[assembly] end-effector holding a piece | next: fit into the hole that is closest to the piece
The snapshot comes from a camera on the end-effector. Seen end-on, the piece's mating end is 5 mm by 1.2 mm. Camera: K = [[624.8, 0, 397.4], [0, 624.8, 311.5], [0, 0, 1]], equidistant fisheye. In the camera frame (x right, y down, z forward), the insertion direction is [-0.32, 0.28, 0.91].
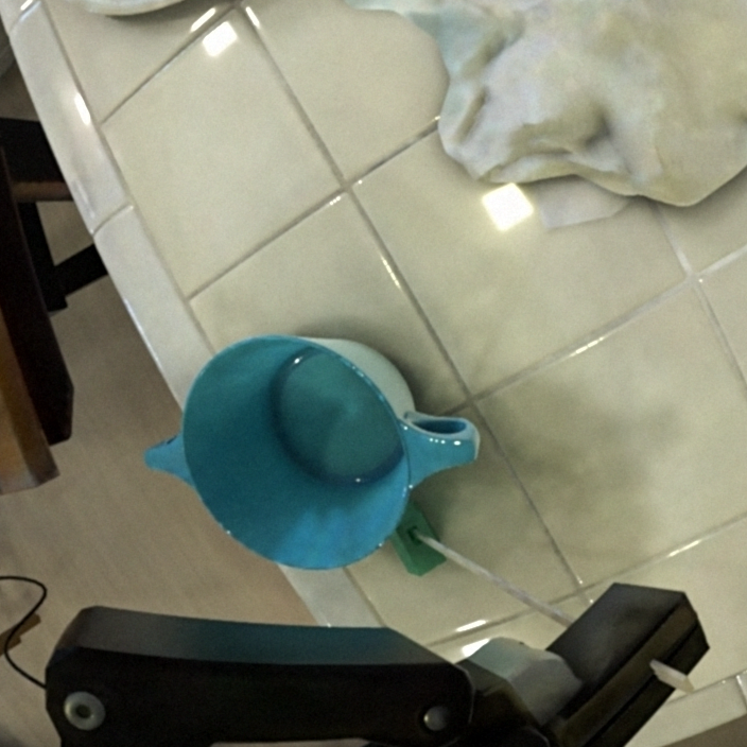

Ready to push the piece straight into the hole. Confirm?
Not yet. Swing the piece's back end 7.0° toward the top of the picture and 4.5° away from the viewer, pivoting on its leading end. Roll it 6.9° clockwise, as seen from its back end. Move the piece 1.5 mm away from the viewer. Then push it straight in.
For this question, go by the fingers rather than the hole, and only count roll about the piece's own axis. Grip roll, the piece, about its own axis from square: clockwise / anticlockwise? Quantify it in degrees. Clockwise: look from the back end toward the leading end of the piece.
2.2° anticlockwise
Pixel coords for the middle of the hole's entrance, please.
(415, 535)
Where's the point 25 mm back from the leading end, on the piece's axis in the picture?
(433, 544)
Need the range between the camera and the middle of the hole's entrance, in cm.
27.7 cm
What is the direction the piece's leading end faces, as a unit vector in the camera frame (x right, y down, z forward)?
[-0.23, 0.18, 0.96]
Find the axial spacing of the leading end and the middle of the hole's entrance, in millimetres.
5.4
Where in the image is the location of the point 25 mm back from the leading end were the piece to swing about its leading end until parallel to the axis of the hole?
(439, 537)
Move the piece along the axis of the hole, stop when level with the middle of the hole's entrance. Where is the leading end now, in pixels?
(412, 533)
